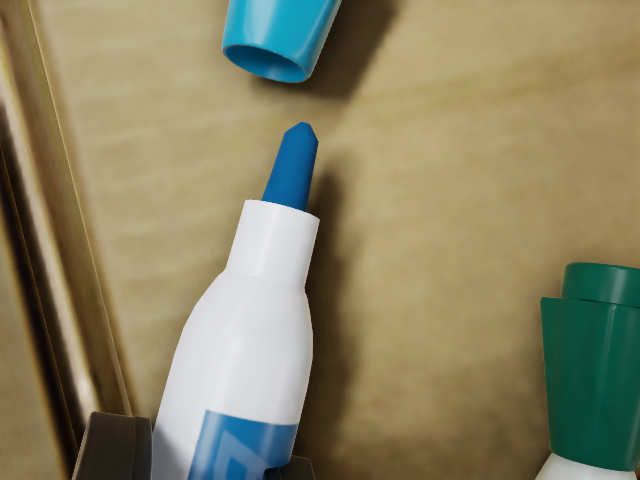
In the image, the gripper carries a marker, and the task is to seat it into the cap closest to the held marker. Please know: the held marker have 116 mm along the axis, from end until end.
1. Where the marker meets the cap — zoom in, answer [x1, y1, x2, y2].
[170, 0, 550, 380]
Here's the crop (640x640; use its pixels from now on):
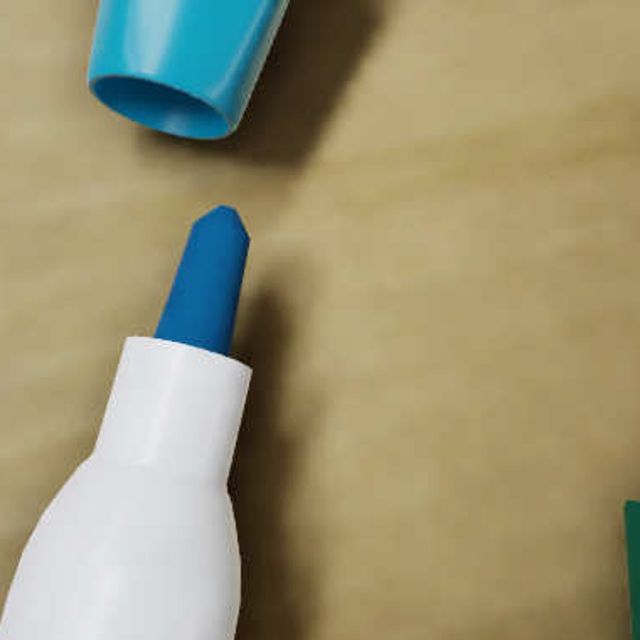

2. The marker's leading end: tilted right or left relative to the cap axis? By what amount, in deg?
left, 1°

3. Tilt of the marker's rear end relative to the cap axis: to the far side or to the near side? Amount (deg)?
near side, 1°
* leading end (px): (227, 208)
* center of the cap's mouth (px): (161, 108)
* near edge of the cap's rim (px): (164, 85)
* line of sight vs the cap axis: 72°
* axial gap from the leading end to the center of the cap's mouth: 6.4 mm
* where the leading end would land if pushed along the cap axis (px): (248, 132)
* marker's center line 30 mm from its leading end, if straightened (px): (121, 580)
